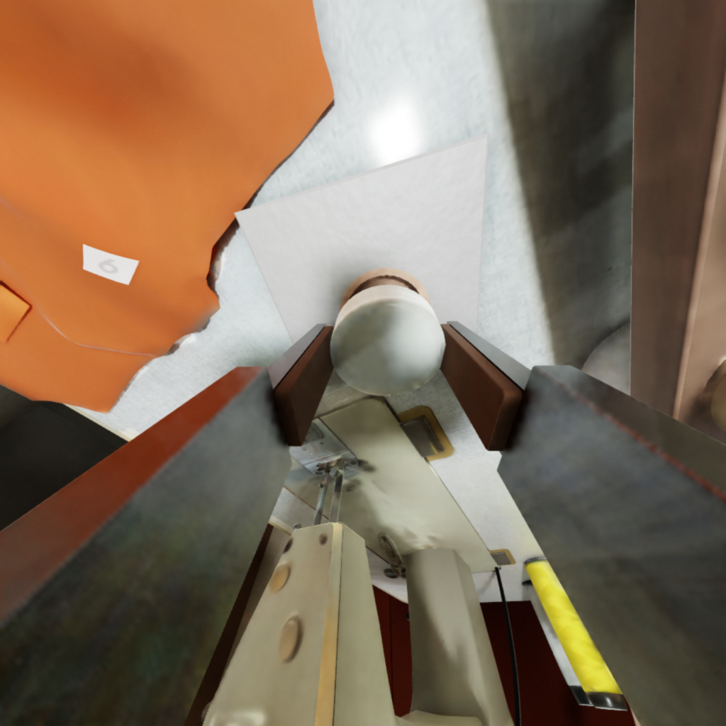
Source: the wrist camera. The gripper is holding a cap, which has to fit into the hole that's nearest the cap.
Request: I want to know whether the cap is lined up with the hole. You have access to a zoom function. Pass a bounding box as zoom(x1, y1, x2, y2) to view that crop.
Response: zoom(280, 180, 490, 390)
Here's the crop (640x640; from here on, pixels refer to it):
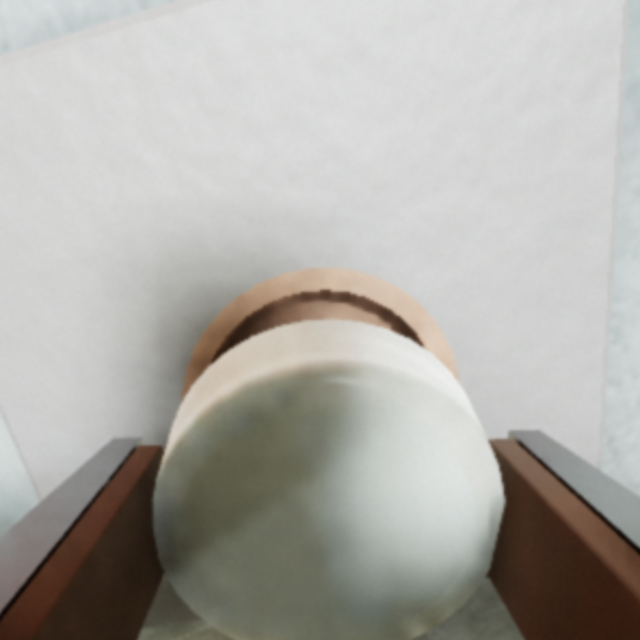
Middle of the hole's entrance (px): (318, 416)
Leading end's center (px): (320, 470)
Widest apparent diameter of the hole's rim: 240 px
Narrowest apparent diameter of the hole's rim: 227 px
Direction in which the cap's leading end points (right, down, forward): [0.04, -0.62, 0.78]
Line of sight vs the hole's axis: 20°
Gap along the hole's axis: 32 mm
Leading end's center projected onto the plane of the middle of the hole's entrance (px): (314, 394)
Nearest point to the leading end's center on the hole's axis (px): (325, 497)

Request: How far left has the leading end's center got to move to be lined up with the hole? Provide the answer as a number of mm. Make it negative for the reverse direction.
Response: 0

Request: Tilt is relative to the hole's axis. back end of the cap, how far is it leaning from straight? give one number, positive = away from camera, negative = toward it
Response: +6°

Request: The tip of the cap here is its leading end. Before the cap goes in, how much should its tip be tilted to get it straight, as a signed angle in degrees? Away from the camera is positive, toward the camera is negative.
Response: +6°

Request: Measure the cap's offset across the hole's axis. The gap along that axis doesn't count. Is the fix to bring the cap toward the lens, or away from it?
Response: Away from the lens, 4 mm.

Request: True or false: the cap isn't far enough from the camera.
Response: True
